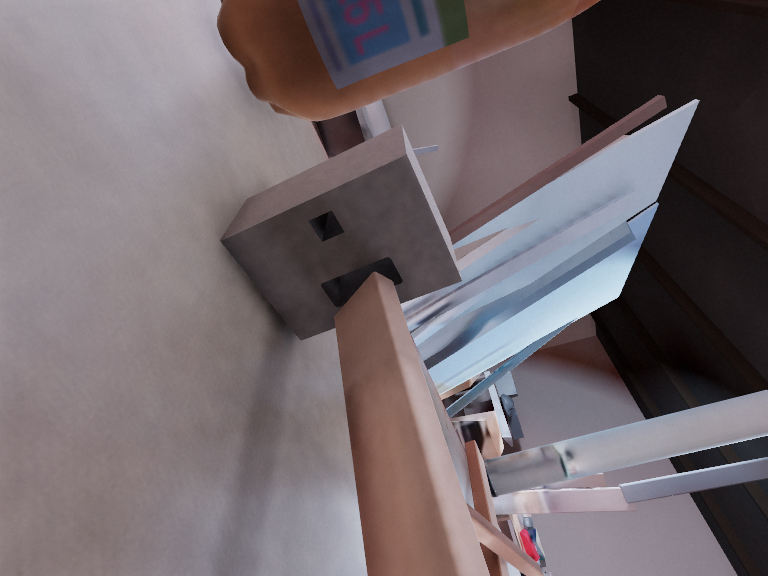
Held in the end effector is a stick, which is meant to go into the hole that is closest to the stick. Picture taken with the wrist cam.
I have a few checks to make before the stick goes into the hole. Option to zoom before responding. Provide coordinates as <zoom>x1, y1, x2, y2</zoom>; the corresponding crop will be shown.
<zoom>150, 100, 600, 550</zoom>
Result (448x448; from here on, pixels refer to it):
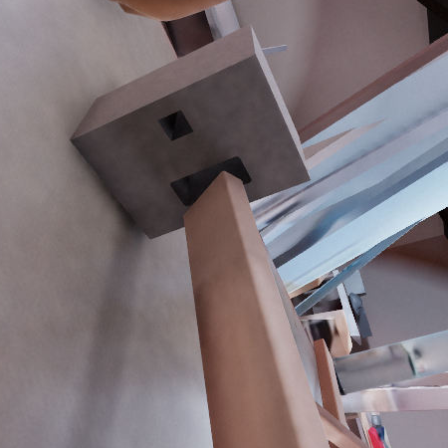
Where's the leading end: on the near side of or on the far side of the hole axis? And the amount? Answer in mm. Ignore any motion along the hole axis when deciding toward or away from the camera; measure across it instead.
Far side, 5.0 mm
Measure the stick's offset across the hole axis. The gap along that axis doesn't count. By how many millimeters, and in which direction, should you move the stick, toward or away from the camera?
5.0 mm toward the camera
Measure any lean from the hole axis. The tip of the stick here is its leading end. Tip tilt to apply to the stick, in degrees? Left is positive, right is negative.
-10°
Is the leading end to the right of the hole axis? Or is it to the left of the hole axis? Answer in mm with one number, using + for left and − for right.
-0.9
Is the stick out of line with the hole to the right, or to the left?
right
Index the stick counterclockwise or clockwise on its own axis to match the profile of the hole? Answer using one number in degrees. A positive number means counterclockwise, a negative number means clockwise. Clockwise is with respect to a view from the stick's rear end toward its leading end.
-26
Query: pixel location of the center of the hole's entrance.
[210, 182]
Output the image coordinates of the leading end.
[212, 199]
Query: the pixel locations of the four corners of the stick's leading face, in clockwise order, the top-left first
[223, 169], [243, 180], [202, 225], [182, 216]
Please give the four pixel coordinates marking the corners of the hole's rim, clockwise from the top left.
[168, 183], [238, 155], [252, 181], [185, 207]
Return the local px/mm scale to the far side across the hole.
2.0
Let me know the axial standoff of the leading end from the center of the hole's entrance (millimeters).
4.3 mm
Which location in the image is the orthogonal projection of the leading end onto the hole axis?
[210, 188]
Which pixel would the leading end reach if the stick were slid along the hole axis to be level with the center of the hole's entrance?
[212, 192]
